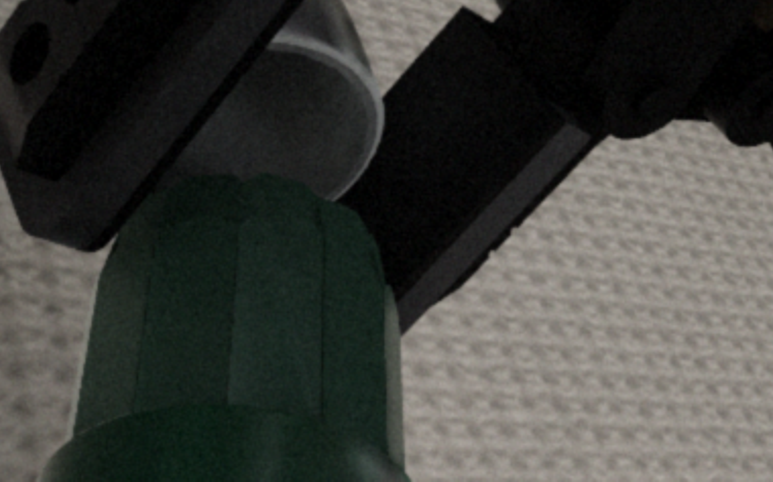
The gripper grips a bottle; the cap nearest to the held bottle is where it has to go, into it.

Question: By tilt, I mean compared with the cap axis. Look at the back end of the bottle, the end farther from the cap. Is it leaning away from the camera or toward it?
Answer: Toward it

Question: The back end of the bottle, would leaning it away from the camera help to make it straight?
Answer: Yes

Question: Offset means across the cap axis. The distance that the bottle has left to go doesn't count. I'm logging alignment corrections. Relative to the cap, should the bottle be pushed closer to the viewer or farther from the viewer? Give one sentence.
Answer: It should be pushed closer to the viewer.

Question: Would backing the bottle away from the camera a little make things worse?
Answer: Yes

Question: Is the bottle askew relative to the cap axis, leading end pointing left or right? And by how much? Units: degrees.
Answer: Right, 14°

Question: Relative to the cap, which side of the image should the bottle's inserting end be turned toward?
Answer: Left
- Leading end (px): (246, 262)
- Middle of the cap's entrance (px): (222, 153)
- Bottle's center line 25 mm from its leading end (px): (232, 459)
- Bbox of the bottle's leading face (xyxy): [111, 167, 383, 347]
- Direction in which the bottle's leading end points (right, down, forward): [0.07, -0.67, 0.74]
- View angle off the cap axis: 52°
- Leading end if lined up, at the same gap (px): (246, 245)
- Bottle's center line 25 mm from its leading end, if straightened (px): (300, 468)
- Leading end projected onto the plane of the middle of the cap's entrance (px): (222, 171)
